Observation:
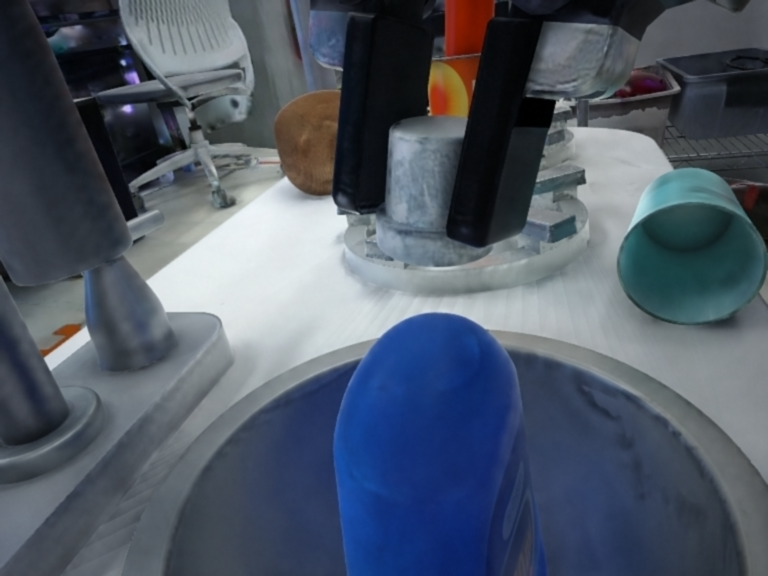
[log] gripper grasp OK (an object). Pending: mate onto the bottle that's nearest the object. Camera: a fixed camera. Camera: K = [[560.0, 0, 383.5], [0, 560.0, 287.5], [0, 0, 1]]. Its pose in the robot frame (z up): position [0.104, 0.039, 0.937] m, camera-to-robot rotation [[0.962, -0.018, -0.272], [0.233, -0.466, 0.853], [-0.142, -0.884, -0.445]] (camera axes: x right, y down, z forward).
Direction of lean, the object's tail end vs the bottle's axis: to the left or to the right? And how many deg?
7° right

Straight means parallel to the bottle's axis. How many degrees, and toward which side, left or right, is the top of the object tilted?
7 degrees, right

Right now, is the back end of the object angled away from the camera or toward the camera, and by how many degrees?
Toward the camera, 3 degrees

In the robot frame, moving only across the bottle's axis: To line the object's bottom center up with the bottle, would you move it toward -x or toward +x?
-x

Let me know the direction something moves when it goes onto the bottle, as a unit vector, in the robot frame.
[0.00, 0.00, -1.00]

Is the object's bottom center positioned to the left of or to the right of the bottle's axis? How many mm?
4.4 mm right

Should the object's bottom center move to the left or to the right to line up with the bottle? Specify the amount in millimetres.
4.4 mm left

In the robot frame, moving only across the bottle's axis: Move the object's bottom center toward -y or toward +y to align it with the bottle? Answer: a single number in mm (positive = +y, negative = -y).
-2.0

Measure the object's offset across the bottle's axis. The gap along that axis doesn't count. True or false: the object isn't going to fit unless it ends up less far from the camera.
True

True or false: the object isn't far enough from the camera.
False

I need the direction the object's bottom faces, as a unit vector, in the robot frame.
[-0.13, 0.03, -0.99]

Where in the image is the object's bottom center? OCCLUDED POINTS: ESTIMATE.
[435, 240]

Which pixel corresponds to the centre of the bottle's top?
[426, 328]

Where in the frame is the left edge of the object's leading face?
[376, 241]

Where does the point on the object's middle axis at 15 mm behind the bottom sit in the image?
[437, 172]

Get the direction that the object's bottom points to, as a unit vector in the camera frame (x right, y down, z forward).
[0.02, 0.86, 0.50]

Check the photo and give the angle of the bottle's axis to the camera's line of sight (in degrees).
59

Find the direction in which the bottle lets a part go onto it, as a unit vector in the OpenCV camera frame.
[0.14, 0.88, 0.44]

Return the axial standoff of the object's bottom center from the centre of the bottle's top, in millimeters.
20.9

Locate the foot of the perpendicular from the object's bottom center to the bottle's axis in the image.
[415, 244]

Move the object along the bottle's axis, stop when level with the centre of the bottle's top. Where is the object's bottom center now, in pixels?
[444, 323]
